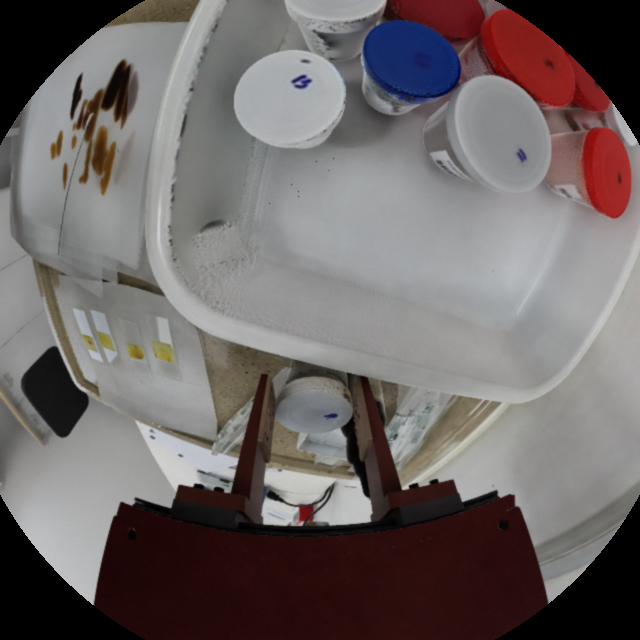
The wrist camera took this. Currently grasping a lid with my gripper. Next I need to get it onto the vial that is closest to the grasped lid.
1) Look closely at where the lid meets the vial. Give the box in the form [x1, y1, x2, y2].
[250, 340, 380, 470]
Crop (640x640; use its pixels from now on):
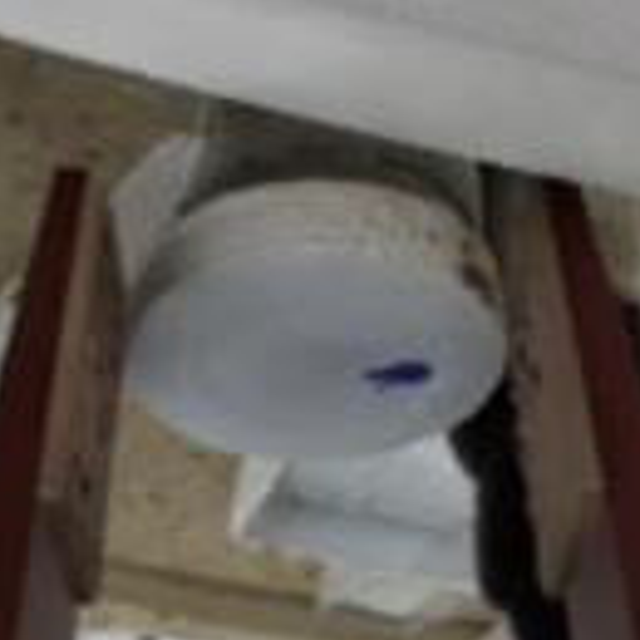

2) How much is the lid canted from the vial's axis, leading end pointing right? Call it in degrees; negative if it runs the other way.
-5
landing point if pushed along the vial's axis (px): (320, 242)

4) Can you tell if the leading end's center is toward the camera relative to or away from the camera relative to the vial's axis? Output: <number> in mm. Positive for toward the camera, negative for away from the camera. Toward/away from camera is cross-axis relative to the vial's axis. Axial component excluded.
3.7

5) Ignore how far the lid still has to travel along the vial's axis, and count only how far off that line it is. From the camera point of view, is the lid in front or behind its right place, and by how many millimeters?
In front, 3.7 mm
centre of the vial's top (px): (325, 262)
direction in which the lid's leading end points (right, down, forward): [-0.04, -0.56, 0.83]
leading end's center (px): (314, 302)

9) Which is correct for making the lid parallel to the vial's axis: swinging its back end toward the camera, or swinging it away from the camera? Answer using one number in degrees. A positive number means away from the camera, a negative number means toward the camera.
-2
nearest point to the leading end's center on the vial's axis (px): (319, 322)
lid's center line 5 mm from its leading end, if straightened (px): (311, 336)
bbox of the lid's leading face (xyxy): [128, 177, 498, 402]
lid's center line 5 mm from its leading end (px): (315, 337)
